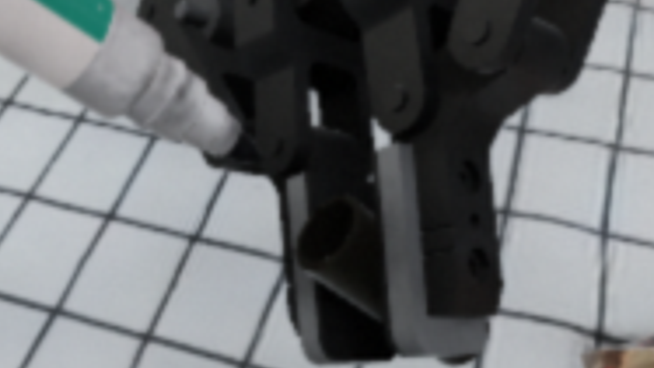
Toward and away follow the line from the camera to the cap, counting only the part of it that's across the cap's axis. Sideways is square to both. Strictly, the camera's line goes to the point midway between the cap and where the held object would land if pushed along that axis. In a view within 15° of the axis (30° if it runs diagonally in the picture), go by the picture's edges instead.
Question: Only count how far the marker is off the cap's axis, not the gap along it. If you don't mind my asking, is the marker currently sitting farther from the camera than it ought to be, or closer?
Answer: farther

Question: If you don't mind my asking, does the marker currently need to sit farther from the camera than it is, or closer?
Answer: closer

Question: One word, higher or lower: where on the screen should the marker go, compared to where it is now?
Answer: lower

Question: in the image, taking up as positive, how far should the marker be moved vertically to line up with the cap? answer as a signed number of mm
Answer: -2.8 mm

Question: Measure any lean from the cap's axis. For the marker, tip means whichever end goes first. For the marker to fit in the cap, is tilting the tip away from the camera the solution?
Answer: No

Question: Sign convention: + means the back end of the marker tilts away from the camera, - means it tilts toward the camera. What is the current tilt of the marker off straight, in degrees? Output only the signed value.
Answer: -4

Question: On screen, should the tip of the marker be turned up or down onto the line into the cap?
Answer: down

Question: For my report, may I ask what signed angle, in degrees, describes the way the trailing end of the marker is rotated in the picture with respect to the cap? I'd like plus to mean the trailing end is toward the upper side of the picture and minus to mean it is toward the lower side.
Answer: -5°

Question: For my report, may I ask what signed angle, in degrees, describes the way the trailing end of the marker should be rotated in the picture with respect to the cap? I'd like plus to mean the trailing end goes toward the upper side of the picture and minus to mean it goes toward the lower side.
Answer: +5°
